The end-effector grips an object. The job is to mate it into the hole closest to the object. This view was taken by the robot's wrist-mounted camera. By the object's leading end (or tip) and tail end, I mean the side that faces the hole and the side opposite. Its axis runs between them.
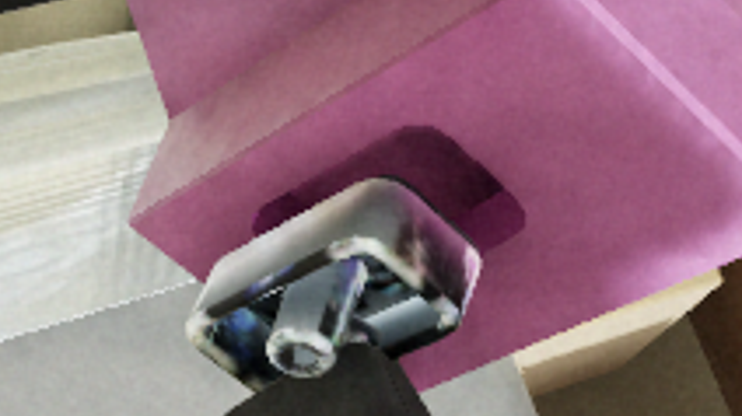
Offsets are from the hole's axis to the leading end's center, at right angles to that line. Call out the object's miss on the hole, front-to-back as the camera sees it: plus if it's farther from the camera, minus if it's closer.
-2.5 mm

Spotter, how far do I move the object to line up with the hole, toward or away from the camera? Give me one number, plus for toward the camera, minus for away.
-2.5 mm

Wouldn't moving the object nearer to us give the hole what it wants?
No

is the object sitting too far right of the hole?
no

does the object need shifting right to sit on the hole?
yes

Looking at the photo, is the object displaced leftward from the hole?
Yes
